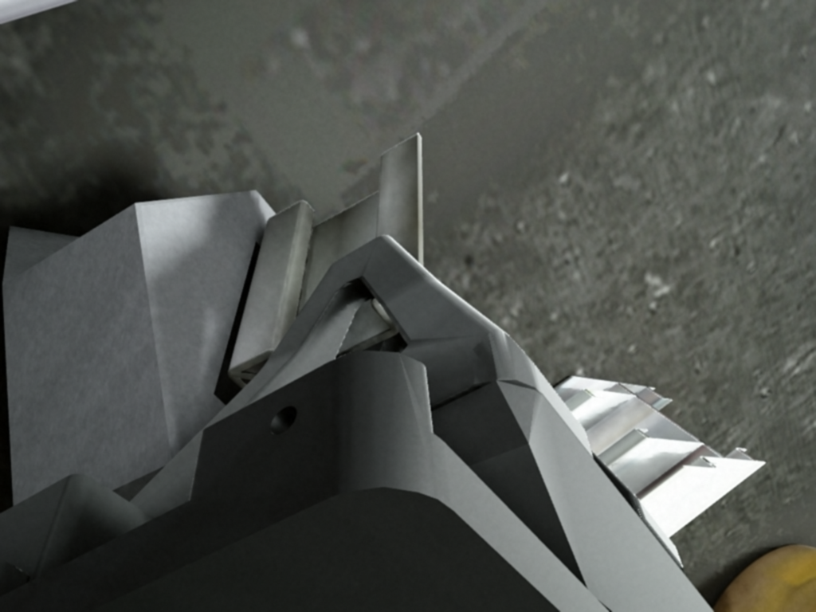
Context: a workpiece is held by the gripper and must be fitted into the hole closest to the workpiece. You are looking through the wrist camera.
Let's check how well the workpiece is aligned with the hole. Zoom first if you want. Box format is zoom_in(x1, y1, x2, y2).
zoom_in(90, 100, 580, 590)
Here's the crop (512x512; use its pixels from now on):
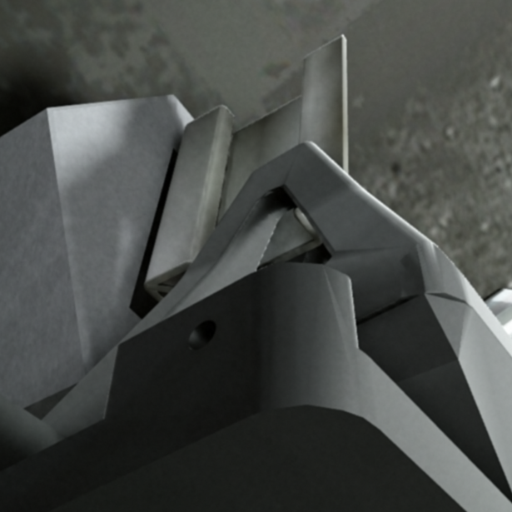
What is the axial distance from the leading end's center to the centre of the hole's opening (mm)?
2.9
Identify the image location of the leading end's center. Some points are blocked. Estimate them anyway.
(228, 261)
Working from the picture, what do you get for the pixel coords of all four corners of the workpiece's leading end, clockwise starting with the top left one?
(182, 126), (289, 244), (277, 409), (140, 285)
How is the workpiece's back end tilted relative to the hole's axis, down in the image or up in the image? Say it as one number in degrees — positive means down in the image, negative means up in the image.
0.4
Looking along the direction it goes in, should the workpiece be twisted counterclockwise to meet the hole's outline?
No.
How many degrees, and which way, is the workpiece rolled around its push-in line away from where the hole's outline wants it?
1.9° counterclockwise.
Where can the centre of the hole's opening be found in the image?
(218, 285)
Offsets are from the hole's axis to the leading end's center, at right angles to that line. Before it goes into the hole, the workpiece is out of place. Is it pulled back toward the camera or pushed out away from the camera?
Pushed out
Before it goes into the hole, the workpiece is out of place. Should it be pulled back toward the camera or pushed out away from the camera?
Pulled back
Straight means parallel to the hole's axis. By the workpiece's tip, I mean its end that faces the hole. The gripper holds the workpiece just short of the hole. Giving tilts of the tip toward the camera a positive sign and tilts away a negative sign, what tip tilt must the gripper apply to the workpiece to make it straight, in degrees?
+2.3°
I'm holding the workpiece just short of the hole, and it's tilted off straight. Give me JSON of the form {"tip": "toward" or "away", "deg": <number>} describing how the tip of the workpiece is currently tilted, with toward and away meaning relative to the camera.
{"tip": "away", "deg": 2.3}
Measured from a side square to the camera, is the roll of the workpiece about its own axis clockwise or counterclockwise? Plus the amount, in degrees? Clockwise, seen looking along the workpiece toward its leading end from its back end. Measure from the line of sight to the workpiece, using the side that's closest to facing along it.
35.1 degrees counterclockwise
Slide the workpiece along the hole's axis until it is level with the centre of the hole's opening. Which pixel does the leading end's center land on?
(218, 266)
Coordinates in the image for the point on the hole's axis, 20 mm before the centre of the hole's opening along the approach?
(288, 252)
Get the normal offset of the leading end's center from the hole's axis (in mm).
6.1
